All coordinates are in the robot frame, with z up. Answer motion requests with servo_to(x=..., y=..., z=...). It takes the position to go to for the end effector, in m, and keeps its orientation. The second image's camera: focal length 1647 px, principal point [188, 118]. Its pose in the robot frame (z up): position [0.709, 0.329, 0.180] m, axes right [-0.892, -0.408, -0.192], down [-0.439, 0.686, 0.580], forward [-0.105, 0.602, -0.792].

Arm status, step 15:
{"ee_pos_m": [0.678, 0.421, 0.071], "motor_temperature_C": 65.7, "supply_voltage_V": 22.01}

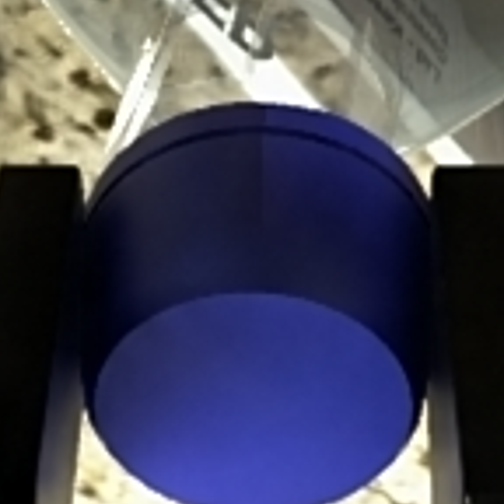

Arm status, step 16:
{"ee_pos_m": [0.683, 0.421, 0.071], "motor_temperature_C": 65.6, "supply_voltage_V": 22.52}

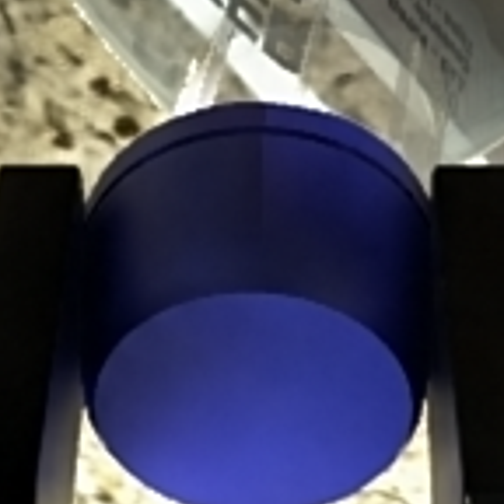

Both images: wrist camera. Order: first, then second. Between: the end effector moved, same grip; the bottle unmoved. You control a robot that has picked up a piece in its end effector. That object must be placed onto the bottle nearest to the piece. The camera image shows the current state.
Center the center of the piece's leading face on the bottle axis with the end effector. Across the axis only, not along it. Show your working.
Now at [0.683, 0.421, 0.071]
Move by [-0.002, -0.001, 0.000]
x: 0.683 - 0.002 = 0.681
y: 0.421 - 0.001 = 0.420
z: 0.071 + 0.000 = 0.071
So: servo_to(x=0.681, y=0.420, z=0.071)

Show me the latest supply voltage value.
22.52 V
